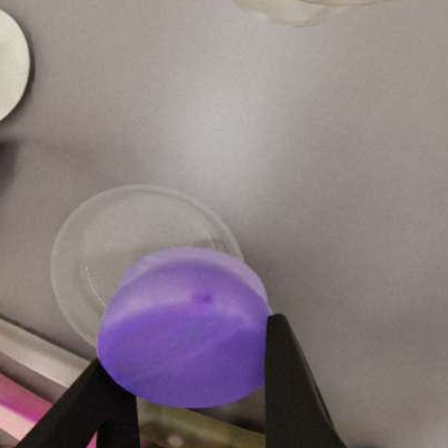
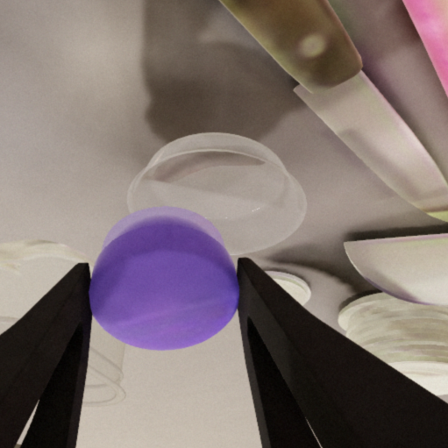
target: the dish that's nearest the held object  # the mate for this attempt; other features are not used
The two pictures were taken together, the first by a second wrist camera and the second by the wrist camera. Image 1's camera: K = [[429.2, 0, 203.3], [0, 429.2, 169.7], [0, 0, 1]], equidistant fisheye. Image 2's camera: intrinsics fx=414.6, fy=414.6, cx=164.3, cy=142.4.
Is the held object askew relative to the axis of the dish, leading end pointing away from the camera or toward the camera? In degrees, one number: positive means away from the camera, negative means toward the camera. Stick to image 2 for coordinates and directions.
17
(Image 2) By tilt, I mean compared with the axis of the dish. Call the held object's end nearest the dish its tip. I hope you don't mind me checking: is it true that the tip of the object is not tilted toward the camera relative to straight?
Yes
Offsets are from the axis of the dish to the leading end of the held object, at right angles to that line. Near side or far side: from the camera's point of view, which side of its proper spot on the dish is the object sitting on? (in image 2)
Near side
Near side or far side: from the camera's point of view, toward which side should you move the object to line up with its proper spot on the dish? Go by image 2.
Far side
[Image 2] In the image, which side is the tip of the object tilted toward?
Left
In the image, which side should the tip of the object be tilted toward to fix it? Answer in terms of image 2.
Right
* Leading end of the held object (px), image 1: (191, 305)
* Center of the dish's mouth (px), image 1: (145, 283)
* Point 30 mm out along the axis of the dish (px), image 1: (124, 333)
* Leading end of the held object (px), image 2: (163, 255)
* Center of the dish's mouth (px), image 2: (214, 209)
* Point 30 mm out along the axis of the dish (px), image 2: (211, 294)
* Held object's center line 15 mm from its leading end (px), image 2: (164, 294)
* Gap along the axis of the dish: 20.3 mm
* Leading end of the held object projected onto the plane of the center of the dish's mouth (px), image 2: (170, 201)
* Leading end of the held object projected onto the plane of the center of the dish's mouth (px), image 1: (195, 274)
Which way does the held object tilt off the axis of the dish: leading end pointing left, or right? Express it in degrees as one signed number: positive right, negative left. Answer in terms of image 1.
-5
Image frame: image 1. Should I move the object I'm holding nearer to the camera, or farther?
I should move it farther.
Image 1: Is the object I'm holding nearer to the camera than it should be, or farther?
It's nearer than it should be.
